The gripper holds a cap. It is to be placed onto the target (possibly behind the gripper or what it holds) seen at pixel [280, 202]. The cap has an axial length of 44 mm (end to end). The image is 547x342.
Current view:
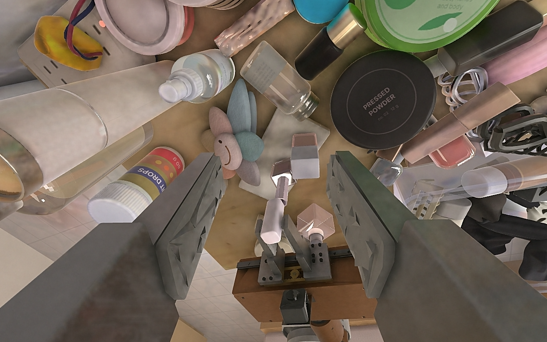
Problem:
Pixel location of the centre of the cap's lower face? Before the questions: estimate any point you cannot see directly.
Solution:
(275, 204)

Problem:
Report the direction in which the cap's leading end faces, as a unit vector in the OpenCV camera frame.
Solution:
[0.11, -0.54, 0.84]

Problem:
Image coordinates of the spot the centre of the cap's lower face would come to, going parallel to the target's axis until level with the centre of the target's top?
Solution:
(276, 201)

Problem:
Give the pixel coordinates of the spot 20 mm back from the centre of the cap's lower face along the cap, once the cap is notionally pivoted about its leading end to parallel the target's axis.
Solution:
(273, 218)

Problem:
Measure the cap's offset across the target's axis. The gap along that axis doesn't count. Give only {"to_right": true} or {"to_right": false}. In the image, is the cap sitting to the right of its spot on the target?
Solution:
{"to_right": false}

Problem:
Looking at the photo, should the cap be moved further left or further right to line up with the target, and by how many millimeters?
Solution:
Further right, 5.0 mm

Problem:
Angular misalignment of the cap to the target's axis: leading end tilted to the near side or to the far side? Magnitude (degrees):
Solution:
far side, 1 deg
